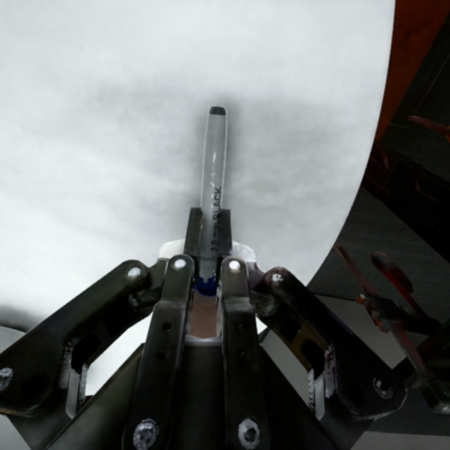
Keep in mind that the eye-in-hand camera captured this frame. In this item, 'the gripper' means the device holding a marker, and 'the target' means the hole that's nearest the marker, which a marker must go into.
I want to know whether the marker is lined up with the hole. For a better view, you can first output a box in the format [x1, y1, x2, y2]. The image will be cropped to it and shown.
[130, 220, 230, 320]
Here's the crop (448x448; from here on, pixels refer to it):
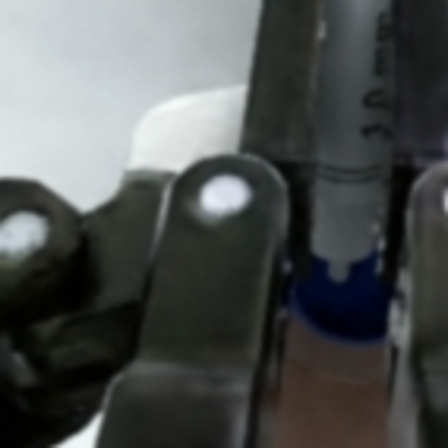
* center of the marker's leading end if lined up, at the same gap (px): [359, 280]
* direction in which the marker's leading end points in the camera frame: [-0.09, 0.91, 0.40]
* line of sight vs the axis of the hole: 42.1°
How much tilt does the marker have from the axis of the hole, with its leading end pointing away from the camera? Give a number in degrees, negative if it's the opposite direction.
-10.8
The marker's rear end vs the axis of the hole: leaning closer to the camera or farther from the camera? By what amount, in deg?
farther, 10.8°
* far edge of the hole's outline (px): [362, 243]
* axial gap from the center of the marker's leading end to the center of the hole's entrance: 1.9 mm
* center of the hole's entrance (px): [358, 289]
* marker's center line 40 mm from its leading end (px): [357, 25]
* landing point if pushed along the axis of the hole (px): [337, 289]
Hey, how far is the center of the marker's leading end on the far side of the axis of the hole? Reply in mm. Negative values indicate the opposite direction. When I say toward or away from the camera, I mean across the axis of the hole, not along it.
-0.3
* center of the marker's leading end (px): [338, 280]
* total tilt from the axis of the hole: 10.8°
